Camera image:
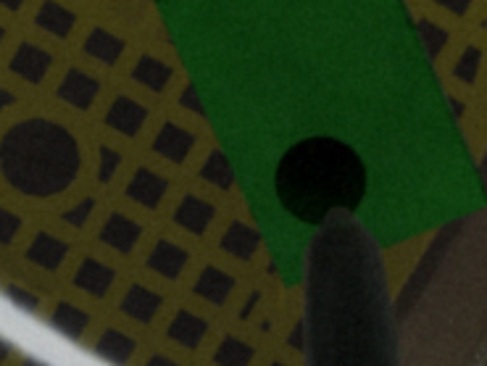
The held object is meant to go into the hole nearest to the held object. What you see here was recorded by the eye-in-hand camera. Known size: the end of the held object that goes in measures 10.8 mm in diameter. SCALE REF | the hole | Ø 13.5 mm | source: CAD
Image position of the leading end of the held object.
x=339, y=215
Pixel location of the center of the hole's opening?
x=320, y=180
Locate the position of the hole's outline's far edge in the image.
x=324, y=225
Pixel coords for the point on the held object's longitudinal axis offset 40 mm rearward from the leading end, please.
x=349, y=327
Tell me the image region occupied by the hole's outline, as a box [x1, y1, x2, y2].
[274, 136, 366, 224]
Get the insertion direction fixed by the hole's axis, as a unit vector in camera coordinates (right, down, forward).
[0.03, -0.15, 0.99]
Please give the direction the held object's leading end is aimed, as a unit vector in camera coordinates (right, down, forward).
[0.03, -0.15, 0.99]
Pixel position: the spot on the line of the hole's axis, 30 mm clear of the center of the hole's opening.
x=325, y=252
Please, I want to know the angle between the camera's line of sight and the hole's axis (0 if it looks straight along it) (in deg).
18 deg
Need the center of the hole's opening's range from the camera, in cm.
25.5 cm
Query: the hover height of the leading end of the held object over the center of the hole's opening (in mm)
6.5 mm
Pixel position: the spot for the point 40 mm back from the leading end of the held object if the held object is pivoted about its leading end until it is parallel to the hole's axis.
x=349, y=325
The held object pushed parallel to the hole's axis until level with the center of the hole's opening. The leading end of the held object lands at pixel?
x=337, y=201
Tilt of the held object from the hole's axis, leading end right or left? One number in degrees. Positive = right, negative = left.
0
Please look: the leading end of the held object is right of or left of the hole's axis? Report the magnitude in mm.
right, 2.2 mm
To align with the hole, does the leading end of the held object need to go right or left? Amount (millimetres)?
left, 2.2 mm
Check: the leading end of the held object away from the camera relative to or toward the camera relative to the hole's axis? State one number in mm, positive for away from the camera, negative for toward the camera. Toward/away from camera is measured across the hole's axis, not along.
3.3
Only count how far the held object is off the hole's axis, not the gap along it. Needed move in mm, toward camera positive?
3.3 mm
